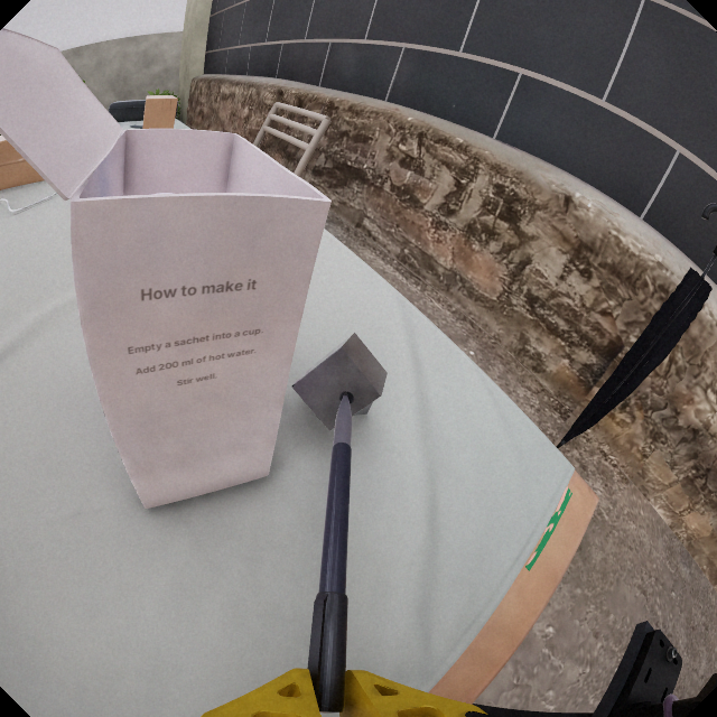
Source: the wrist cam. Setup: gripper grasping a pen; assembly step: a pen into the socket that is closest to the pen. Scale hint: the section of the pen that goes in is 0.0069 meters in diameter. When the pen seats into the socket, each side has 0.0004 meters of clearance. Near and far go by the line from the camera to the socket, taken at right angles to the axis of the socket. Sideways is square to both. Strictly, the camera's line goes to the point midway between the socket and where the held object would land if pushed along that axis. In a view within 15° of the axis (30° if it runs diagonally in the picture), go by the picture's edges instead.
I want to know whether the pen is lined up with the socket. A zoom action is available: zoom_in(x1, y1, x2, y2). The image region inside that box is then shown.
zoom_in(270, 340, 390, 460)
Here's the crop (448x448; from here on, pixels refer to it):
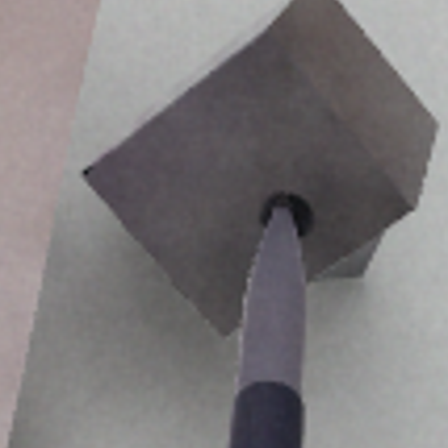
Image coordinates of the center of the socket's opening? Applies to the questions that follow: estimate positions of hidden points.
[286, 218]
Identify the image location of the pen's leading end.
[283, 194]
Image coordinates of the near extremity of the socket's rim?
[297, 197]
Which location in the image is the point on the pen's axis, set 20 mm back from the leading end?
[276, 286]
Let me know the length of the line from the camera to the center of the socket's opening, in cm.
18.5 cm
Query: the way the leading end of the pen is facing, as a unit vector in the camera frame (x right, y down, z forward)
[0.02, -0.53, 0.85]
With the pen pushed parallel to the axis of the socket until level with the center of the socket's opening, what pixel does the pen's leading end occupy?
[287, 187]
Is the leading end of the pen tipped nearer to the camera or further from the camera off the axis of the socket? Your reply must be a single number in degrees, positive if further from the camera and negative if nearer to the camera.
-11
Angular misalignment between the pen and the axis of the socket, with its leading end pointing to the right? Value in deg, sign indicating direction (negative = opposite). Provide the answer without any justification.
-14
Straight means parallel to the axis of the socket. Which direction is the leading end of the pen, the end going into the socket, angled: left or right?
left
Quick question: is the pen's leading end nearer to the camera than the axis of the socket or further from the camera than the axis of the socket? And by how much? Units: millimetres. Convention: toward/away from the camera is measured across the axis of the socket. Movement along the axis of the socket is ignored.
4.6 mm nearer
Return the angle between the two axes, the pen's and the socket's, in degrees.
18
